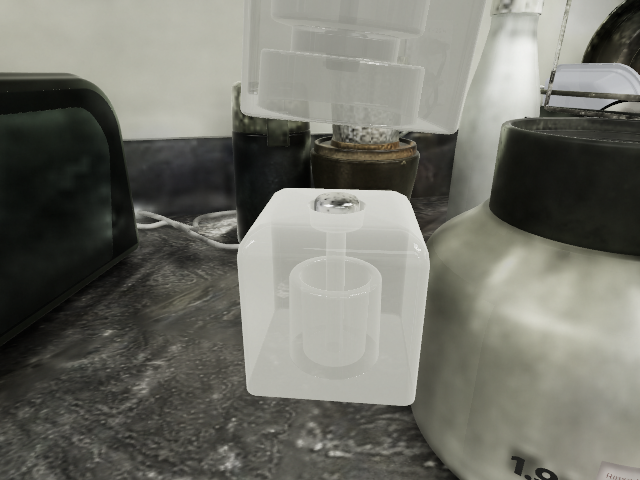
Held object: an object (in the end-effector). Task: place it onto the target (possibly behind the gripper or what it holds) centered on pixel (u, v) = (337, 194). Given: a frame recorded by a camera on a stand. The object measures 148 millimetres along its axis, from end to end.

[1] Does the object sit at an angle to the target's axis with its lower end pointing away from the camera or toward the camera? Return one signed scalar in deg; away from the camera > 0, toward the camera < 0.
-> 1

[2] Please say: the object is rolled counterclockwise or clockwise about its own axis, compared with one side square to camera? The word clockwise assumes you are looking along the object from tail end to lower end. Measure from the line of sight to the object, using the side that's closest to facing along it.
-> counterclockwise

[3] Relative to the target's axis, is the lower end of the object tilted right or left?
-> left

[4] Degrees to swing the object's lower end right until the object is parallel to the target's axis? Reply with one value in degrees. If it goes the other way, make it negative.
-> 6
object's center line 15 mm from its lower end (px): (344, 48)
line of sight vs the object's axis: 84°
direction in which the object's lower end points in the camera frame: [-0.11, 0.91, 0.40]
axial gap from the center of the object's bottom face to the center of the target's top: 22.2 mm
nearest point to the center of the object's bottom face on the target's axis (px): (338, 111)
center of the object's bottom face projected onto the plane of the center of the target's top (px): (335, 195)
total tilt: 6°
